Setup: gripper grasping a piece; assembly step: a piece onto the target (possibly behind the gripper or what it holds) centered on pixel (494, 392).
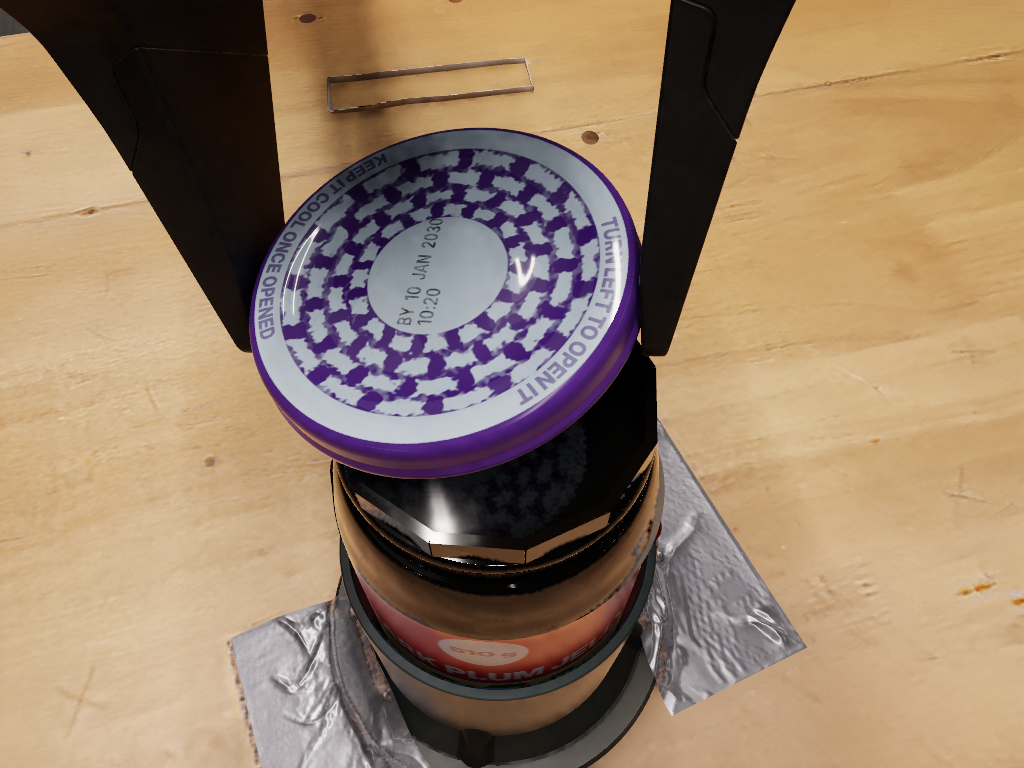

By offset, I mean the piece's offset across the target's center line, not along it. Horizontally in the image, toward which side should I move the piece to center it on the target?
The right.
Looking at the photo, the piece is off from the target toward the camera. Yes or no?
No
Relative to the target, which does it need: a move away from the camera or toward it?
toward
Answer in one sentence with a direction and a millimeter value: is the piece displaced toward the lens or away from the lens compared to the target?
It is displaced 10 mm away from the lens.
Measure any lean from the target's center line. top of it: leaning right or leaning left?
left
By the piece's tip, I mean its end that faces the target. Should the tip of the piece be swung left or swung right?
It should be swung left.
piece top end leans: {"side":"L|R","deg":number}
{"side":"L","deg":12}
